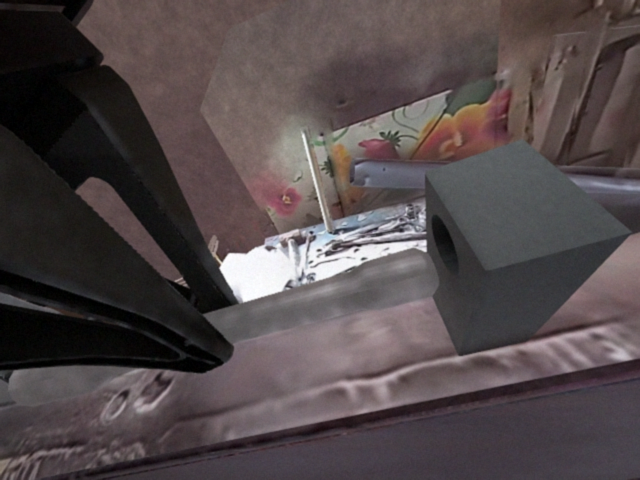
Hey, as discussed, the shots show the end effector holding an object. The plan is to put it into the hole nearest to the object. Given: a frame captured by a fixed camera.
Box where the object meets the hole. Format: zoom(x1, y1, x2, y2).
zoom(240, 120, 520, 400)
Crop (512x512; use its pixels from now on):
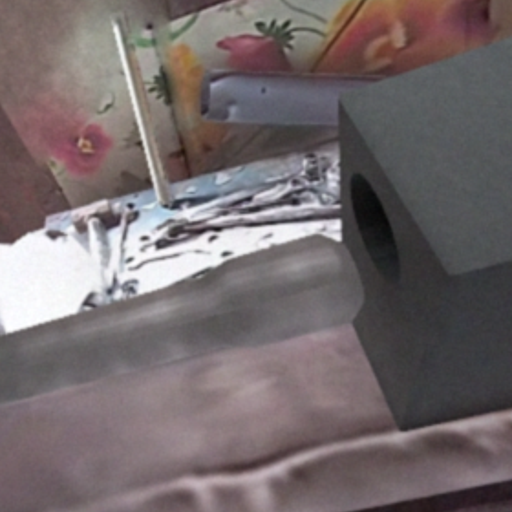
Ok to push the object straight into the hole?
No. Shift the object 5.6 mm toward the top of the picture and 3.5 mm toward the viewer. Then slide it straight in.
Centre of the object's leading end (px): [351, 272]
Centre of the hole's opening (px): [373, 228]
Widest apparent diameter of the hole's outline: 118 px
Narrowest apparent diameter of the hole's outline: 31 px
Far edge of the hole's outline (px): [360, 234]
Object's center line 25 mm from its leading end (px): [199, 314]
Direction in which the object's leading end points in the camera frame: [0.94, -0.30, -0.17]
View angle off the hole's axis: 76°
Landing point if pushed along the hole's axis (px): [380, 264]
